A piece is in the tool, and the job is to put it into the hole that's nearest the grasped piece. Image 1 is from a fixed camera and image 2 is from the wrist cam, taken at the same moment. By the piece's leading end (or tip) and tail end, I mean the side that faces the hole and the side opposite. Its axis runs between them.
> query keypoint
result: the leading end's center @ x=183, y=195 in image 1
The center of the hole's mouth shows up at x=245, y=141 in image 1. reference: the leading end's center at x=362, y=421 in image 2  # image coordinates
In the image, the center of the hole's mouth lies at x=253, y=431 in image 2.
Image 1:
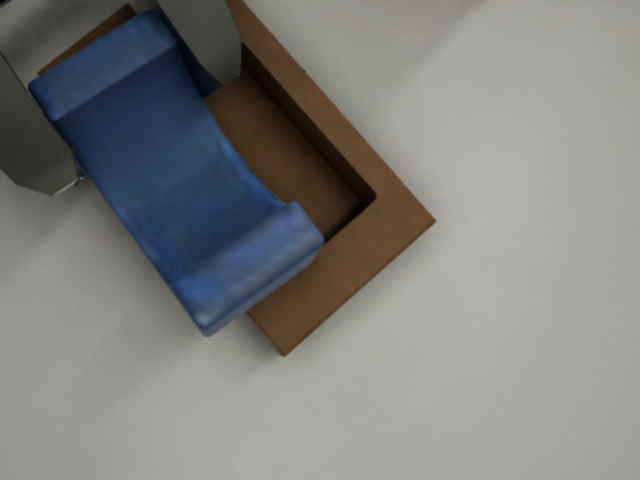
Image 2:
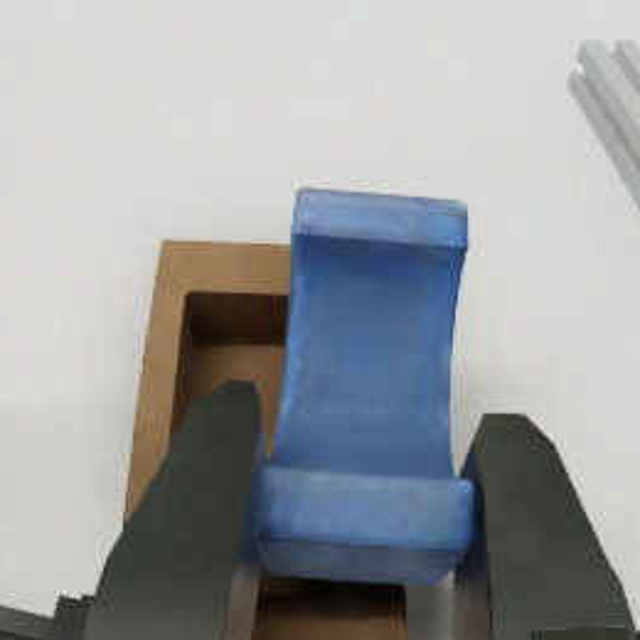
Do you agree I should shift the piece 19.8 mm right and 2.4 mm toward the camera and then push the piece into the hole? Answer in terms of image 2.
No. That move goes the wrong way. Tilt the piece's tail end 2.7° away from the camera, pivoting on its leading end. Roll it 5.0° counterclockwise, as seen from its tail end. Move the piece 19.8 mm left and 2.4 mm toward the camera. Then push it straight in.

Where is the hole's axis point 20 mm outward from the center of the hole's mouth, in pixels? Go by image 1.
x=247, y=118

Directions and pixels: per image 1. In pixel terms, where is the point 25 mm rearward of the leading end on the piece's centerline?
x=176, y=166

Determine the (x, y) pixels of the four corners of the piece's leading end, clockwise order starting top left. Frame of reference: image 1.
x=52, y=128, x=160, y=59, x=312, y=263, x=206, y=340

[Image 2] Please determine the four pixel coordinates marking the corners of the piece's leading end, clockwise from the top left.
x=298, y=277, x=443, y=288, x=441, y=586, x=263, y=574

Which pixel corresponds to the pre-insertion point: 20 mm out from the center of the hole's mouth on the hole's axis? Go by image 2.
x=249, y=382

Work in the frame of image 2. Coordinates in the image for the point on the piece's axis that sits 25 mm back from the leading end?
x=372, y=361

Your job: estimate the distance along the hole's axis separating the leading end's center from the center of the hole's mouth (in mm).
3.4 mm

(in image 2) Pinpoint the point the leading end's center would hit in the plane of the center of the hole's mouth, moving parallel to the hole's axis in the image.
x=360, y=428

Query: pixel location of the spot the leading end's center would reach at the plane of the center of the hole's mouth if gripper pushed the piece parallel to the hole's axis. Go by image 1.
x=183, y=198
